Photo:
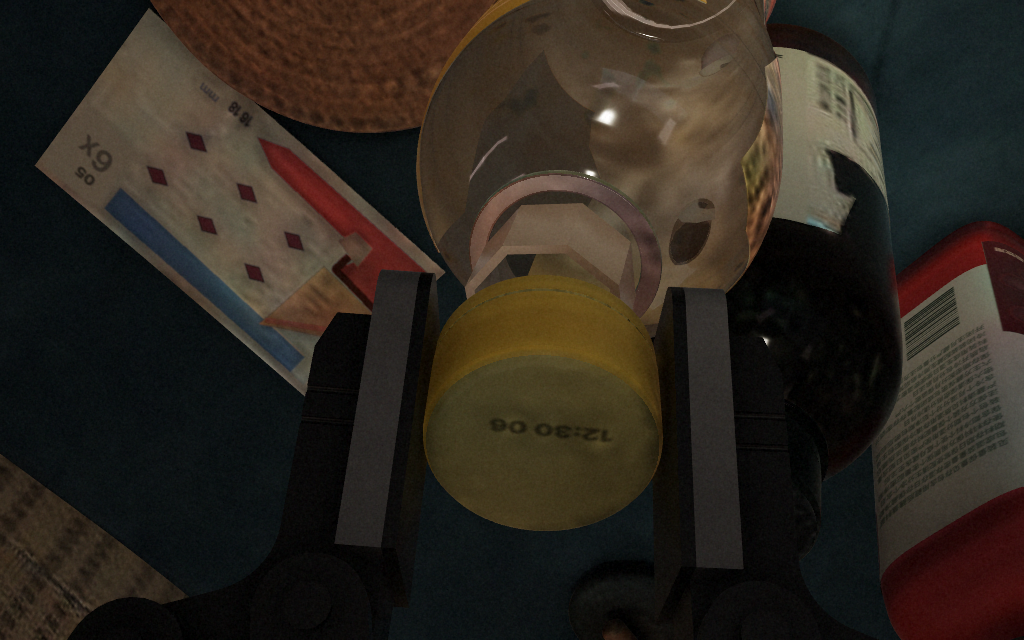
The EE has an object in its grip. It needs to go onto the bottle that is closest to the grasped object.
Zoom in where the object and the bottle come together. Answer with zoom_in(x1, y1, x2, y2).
zoom_in(340, 120, 770, 550)
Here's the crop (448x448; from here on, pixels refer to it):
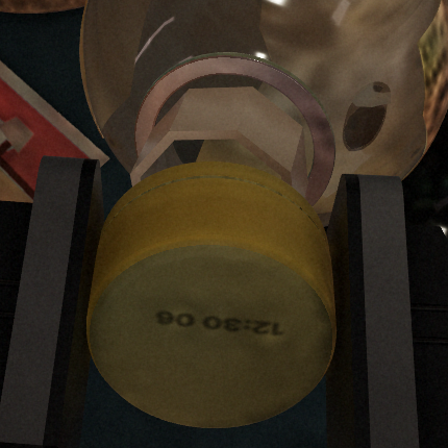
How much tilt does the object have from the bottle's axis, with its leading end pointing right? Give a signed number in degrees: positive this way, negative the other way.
-10
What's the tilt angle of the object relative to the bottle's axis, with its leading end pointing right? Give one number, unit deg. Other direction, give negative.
-10
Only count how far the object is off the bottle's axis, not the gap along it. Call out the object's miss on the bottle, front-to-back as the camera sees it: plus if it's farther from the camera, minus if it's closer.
-2.5 mm
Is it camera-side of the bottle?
Yes.
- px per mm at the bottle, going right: 7.0
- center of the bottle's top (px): (213, 202)
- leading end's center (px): (213, 256)
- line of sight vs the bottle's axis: 35°
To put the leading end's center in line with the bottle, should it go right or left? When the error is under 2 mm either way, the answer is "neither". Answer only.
left
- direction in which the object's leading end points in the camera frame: [0.05, -0.57, 0.82]
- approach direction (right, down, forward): [0.21, -0.54, 0.82]
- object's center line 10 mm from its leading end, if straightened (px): (198, 302)
